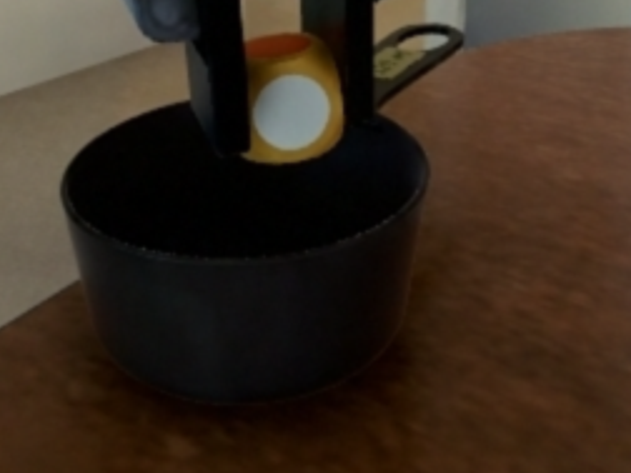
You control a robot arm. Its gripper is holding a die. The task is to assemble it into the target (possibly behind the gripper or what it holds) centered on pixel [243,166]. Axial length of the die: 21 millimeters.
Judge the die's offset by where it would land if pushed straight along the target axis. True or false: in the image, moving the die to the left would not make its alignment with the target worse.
True
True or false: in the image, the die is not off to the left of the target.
True
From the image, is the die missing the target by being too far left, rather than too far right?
No
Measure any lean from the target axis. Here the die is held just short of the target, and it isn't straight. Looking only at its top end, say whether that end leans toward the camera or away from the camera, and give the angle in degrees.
Away from the camera, 3°
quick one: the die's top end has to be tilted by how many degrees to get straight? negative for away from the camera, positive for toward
+3°
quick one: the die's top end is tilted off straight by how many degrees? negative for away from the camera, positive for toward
-3°
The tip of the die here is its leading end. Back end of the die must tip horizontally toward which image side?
Right
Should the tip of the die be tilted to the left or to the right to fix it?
The tip should be tilted to the left.
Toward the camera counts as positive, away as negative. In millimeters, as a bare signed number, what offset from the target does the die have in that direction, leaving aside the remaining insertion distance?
19
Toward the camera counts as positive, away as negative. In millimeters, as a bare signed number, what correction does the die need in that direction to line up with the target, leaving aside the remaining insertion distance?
-19
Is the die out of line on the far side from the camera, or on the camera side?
On the camera side, 19 mm.
